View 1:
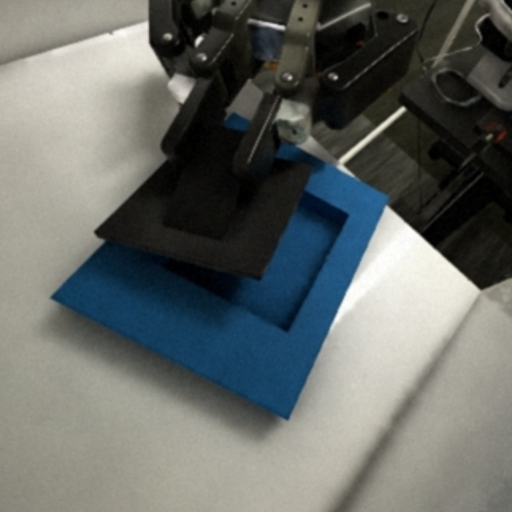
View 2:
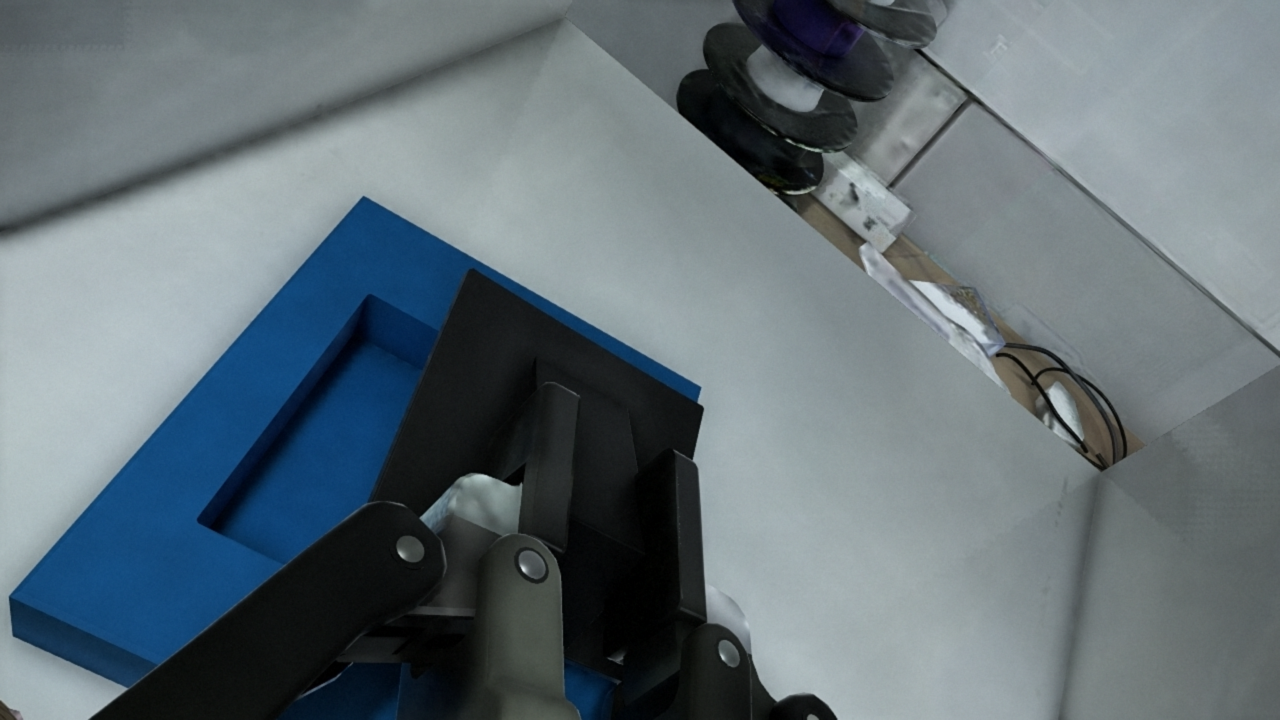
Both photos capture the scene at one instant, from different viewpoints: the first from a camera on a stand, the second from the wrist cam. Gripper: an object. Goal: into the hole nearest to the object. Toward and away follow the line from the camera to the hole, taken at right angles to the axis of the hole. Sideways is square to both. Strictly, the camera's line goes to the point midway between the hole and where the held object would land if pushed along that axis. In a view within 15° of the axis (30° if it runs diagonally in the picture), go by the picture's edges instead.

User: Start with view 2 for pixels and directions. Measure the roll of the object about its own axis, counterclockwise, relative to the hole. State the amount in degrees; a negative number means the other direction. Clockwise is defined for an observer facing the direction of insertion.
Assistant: 8.6

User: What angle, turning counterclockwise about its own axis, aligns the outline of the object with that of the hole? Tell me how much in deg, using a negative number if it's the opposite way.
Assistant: -8.6

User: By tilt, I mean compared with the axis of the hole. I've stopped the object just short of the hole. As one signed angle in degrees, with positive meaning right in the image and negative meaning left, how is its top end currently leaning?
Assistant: 14.0°

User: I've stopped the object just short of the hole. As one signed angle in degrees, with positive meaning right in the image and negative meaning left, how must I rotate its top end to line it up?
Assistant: -14.0°

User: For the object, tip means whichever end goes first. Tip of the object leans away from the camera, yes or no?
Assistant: Yes

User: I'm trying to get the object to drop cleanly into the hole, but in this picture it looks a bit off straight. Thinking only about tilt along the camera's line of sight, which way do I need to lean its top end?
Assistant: Away from the camera

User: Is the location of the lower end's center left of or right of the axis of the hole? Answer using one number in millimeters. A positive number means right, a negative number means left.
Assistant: 20.5

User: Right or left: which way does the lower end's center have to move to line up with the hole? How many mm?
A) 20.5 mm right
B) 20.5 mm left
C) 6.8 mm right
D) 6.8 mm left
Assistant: B
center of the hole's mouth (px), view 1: (261, 234)
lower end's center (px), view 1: (220, 201)
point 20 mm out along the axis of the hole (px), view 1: (263, 215)
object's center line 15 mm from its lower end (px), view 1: (214, 175)
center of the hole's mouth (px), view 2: (436, 466)
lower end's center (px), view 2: (545, 477)
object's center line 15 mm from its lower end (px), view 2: (583, 459)
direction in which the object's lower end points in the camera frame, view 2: [-0.59, 0.34, 0.74]
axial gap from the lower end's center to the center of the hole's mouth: 13.8 mm
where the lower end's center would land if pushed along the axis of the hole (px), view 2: (522, 508)
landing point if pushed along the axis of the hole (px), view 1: (222, 215)

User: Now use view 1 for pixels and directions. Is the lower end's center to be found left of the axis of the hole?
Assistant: yes

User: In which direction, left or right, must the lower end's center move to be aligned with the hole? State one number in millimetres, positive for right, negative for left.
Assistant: 17.8
